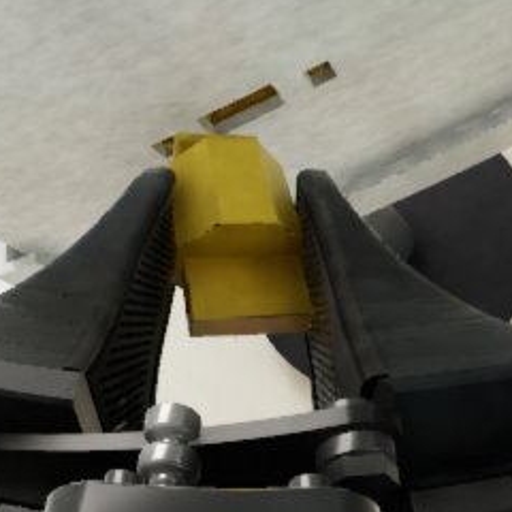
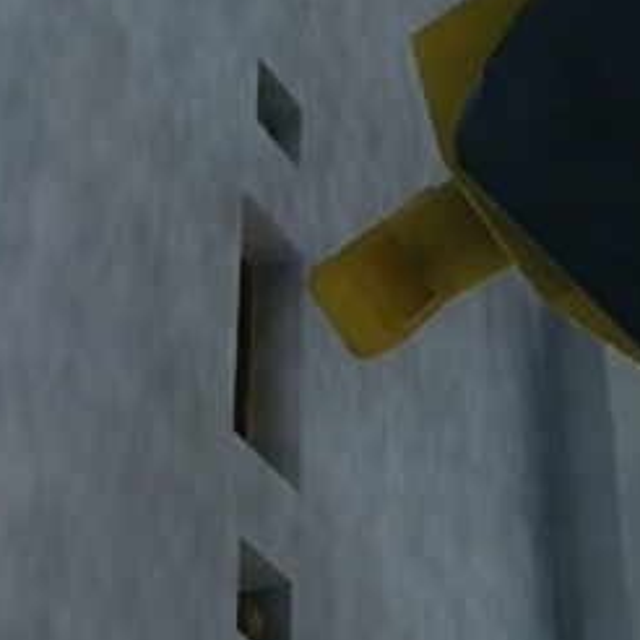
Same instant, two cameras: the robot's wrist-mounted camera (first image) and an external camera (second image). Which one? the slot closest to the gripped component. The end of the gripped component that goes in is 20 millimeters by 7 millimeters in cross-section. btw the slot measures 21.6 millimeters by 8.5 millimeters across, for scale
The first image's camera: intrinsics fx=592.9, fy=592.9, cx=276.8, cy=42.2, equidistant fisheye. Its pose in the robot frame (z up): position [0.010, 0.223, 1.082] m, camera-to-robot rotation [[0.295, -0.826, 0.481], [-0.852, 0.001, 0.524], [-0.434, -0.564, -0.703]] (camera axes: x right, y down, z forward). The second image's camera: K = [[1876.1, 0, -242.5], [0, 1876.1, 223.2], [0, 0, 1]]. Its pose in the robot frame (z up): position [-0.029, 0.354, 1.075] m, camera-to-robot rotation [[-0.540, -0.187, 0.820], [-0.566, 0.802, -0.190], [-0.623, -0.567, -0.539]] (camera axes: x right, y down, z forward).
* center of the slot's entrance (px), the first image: (241, 112)
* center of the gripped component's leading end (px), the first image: (215, 143)
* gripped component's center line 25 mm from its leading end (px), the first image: (229, 217)
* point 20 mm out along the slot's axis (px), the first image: (254, 175)
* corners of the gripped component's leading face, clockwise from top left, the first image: (175, 130), (258, 133), (253, 155), (172, 153)
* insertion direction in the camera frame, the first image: [-0.19, -0.67, 0.71]
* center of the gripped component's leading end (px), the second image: (375, 283)
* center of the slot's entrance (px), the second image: (272, 336)
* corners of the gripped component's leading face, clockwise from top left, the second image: (292, 280), (394, 206), (450, 286), (354, 370)
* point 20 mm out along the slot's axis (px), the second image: (529, 263)
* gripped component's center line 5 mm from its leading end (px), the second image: (435, 248)
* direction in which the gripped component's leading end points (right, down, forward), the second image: [-0.60, 0.49, 0.63]
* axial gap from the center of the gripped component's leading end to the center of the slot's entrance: 12.7 mm
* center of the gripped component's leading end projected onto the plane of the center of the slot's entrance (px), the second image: (213, 331)
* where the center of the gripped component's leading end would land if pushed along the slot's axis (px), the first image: (209, 104)
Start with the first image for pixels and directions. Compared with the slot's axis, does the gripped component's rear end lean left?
no
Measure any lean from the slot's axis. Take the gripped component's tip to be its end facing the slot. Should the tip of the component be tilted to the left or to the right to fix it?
The tip should be tilted to the right.
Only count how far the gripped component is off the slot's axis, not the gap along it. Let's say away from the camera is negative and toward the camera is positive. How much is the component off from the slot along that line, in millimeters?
+5.6 mm
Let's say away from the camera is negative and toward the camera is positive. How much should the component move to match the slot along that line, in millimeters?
-5.6 mm
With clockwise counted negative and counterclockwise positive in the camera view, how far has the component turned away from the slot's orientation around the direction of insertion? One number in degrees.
-40.5°
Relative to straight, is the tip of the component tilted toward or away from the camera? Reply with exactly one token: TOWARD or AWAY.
AWAY
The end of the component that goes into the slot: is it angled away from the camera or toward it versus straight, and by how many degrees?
Away from the camera, 13.7°
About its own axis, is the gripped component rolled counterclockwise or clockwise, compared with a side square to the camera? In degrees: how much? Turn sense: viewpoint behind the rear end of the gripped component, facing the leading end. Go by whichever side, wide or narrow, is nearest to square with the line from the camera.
clockwise, 15.9°
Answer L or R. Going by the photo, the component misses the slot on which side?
L
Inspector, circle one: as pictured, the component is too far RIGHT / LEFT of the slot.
Left
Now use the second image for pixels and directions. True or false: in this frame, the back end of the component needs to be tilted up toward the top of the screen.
False
